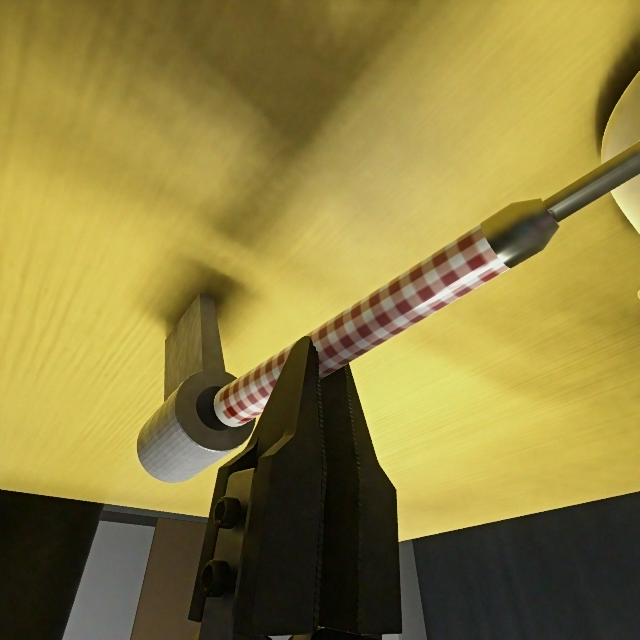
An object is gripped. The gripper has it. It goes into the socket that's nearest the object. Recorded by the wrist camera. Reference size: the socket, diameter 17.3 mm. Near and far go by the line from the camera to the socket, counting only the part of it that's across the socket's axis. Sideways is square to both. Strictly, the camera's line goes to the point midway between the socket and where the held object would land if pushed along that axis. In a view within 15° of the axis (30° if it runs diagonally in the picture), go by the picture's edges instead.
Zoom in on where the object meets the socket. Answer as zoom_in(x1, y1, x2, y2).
zoom_in(130, 330, 280, 480)
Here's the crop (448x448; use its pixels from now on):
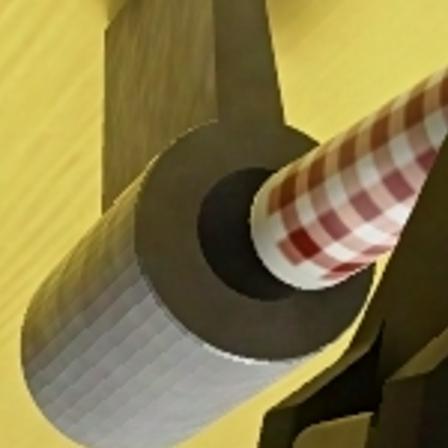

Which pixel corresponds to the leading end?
(298, 233)

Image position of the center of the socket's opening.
(264, 232)

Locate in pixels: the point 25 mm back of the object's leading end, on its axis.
(426, 154)

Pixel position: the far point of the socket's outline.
(310, 195)

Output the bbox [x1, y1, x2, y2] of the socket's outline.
[197, 167, 327, 300]

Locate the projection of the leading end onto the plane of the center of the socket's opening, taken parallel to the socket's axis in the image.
(252, 270)

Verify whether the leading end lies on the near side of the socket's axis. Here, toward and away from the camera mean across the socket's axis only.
yes

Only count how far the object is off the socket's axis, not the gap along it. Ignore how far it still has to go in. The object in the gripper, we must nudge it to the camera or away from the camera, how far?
Away from the camera, 5 mm.

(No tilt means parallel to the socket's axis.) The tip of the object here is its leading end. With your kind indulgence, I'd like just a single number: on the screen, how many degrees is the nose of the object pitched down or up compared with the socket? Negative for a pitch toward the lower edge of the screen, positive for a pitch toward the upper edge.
+5°

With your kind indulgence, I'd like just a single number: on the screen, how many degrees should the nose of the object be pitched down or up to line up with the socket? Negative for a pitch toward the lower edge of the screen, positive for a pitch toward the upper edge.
-5°
